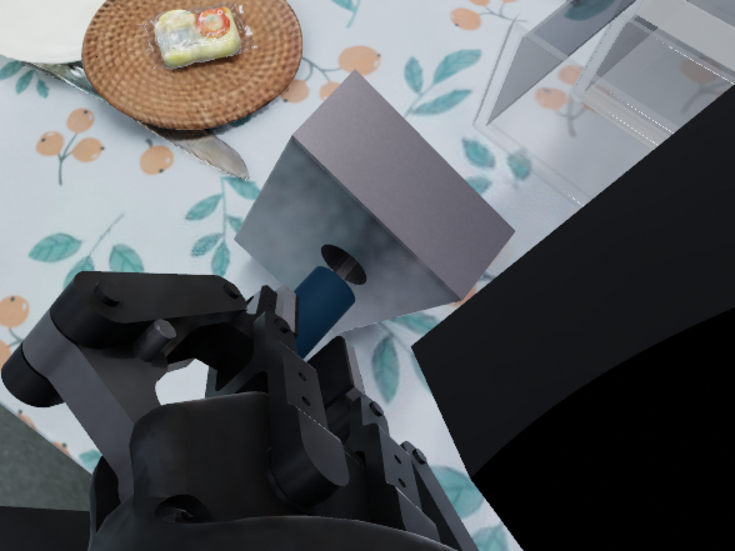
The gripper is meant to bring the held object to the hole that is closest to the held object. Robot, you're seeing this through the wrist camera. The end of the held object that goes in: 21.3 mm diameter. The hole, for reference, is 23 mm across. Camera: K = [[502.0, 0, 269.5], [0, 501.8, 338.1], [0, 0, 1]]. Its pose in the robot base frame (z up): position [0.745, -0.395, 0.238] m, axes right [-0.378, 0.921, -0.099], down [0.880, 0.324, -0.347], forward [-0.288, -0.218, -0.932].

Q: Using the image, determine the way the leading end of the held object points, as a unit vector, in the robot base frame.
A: [-0.94, 0.34, 0.00]

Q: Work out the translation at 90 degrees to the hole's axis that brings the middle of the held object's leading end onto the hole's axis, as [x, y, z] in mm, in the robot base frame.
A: [-0.8, -2.4, 0.9]

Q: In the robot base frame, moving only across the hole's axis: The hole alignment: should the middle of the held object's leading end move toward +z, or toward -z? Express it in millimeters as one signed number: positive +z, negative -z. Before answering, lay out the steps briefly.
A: Move to the right ≈ -2.7 mm, along [0.29, 0.92, -0.28]
Move away from the viewer ≈ -0.2 mm, along [-0.08, -0.27, -0.96]
z: -2.7 × -0.28 + -0.2 × -0.96 = 0.9 mm
Answer: 0.9

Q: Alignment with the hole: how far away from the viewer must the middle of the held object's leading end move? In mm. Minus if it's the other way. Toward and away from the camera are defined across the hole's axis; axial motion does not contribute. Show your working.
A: Leading end at x=335, y=285, hole at x=343, y=265
Gap along the axis ≈ 8.9 mm
Pushed straight in, it lands at x=348, y=269
Its miss has a component of 0.2 px away from the viewer
Scale that way ≈ 1.01 px/mm
Offset = 0.2 / 1.01 = 0.2 mm
Answer: -0.2

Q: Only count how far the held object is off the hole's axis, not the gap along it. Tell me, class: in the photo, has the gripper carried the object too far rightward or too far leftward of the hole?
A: It has carried it too far rightward.

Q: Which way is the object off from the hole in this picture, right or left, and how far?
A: Right, 2.7 mm

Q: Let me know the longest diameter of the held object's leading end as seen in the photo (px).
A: 53

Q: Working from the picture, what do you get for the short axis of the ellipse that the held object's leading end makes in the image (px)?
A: 19

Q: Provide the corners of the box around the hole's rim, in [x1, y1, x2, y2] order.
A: [321, 244, 366, 284]

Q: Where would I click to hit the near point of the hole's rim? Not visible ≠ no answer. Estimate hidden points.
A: x=351, y=255

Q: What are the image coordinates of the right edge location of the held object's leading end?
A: x=354, y=302

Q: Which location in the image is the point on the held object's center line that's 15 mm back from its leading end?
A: x=310, y=311

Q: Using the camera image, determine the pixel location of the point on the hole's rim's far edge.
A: x=336, y=273

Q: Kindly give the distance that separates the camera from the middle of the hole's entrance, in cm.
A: 21.0 cm

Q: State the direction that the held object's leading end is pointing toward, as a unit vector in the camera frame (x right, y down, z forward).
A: [0.67, -0.72, 0.20]
